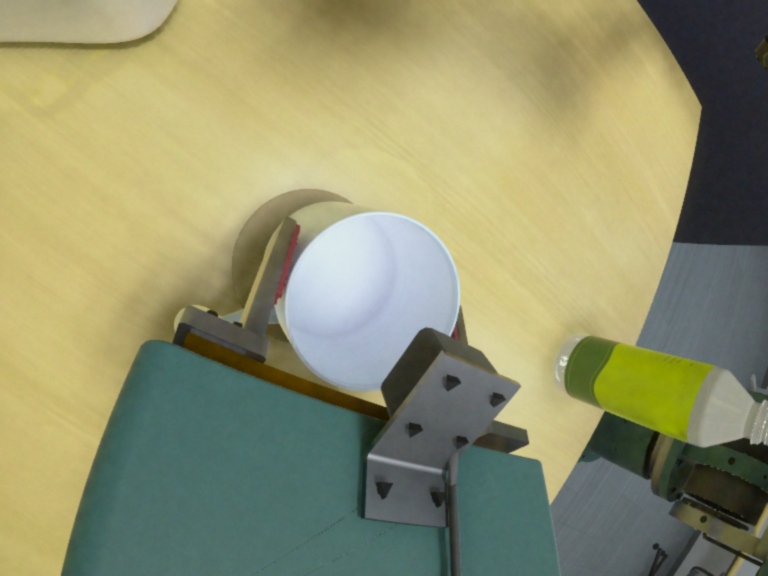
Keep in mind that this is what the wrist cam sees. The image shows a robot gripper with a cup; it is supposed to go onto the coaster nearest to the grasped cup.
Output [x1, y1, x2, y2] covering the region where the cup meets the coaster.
[200, 160, 500, 460]
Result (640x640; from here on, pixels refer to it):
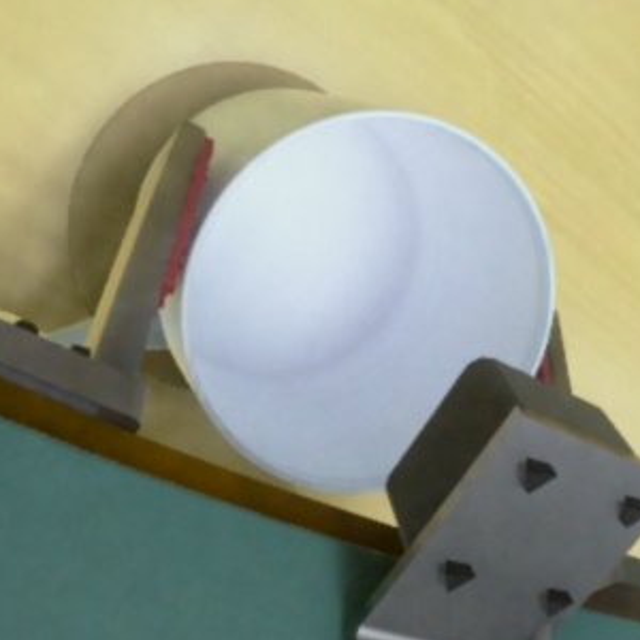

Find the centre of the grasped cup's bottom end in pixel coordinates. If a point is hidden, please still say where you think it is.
(279, 236)

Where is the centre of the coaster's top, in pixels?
(237, 230)

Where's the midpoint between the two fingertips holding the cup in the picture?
(366, 249)

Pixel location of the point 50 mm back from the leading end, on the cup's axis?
(323, 269)

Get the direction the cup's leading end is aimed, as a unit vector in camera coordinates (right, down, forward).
[-0.34, -0.20, 0.92]

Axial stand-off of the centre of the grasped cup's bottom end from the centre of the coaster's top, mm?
Hard to tell when looking along the axis: roughly 0 to 10 mm. A side view would settle it.

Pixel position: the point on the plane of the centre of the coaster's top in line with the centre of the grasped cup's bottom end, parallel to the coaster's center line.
(273, 234)

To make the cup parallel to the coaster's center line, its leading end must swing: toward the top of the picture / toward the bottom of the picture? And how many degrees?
Down, 5.8 degrees

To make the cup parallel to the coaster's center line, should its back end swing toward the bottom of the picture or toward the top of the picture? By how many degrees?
Up, 5.8 degrees

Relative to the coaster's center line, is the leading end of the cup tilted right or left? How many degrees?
Right, 2.5 degrees

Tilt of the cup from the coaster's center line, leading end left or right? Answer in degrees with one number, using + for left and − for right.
-2.5

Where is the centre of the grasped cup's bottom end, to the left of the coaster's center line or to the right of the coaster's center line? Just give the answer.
Right

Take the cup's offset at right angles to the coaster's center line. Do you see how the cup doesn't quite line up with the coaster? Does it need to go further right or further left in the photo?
It needs to go further left.

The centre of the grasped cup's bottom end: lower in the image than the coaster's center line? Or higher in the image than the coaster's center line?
Lower
